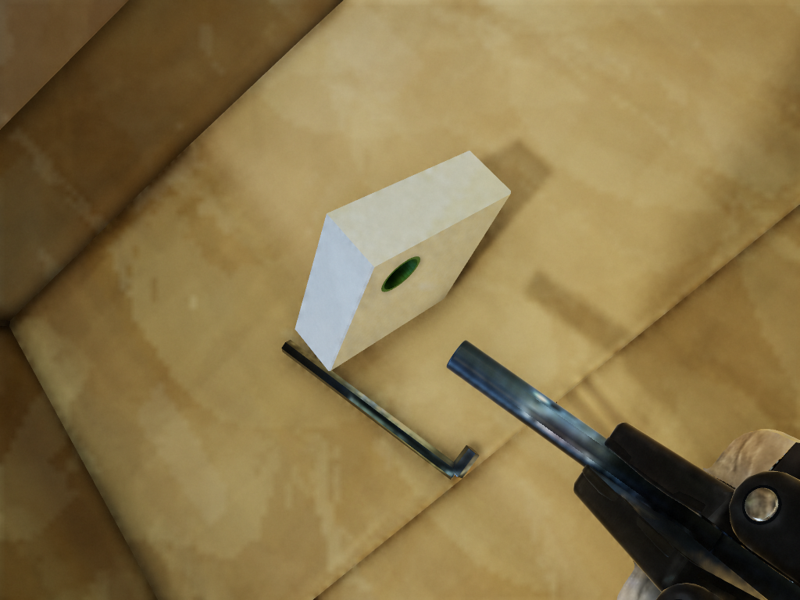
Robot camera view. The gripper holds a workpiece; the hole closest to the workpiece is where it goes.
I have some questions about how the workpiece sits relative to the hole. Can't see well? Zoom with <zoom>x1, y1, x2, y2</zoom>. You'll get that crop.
<zoom>320, 210, 600, 490</zoom>
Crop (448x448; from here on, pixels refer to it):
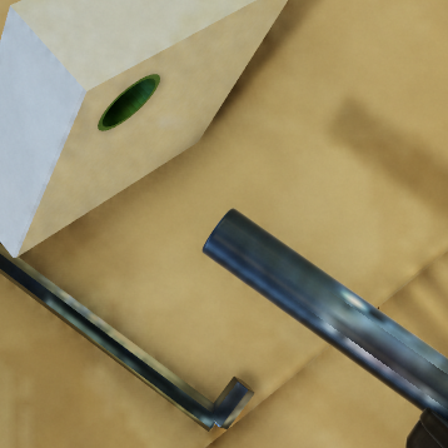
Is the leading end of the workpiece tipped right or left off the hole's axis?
Left
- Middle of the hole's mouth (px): (129, 102)
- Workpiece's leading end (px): (216, 229)
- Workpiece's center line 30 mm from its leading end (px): (385, 349)
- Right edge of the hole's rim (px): (155, 79)
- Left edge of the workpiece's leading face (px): (200, 251)
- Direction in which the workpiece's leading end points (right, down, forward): [-0.80, -0.56, 0.22]
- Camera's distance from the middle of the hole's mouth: 14.7 cm
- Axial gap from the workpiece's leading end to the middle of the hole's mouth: 24.5 mm
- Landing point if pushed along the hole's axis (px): (114, 114)
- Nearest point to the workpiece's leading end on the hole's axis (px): (231, 216)
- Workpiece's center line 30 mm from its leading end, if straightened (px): (355, 385)
